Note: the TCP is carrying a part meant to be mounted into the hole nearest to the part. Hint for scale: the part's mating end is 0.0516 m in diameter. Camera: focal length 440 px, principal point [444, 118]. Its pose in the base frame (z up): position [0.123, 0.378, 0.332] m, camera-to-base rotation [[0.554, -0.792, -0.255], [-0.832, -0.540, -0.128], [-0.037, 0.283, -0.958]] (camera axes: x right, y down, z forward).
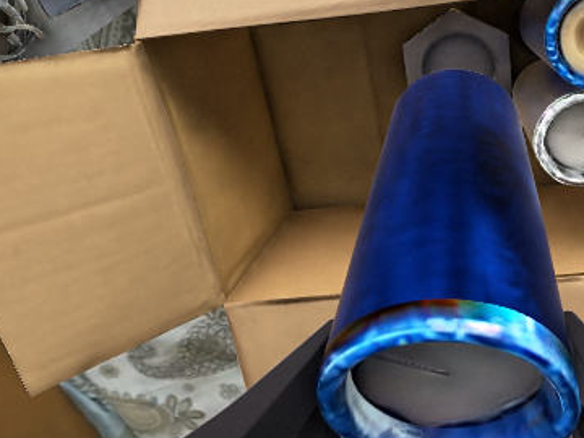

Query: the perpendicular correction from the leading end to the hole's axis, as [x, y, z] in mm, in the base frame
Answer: [-0.7, -0.6, 0.0]

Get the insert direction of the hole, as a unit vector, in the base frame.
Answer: [0.00, 0.00, -1.00]

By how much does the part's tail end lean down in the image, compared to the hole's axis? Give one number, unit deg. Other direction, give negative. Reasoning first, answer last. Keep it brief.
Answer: Leading end at [455, 126]
50 mm back along its center line: [453, 208]
If it were straight, that would be at [453, 176]
The difference has a component of 33.5 px down in the image
At about 3.03 px/mm, that's 33.5 / 3.03 = 11.1 mm
Its tail end leans asin(11.1 / 50) = 13° that way, so its leading end points up in the image
Answer: 13

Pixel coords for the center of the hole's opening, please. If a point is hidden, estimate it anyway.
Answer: [457, 70]

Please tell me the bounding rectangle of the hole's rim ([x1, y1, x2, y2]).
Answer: [419, 31, 496, 107]

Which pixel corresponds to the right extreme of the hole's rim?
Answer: [496, 70]

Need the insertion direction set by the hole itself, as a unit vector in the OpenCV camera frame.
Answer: [0.04, -0.28, 0.96]

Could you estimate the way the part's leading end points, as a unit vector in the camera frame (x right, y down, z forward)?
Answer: [0.03, -0.49, 0.87]

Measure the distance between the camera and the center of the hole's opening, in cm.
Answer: 30.5 cm

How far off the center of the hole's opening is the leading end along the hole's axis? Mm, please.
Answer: Hard to tell from nearly end-on: probably 117 to 149 mm. A side view would help.

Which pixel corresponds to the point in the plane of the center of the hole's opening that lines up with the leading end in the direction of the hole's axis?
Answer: [457, 69]
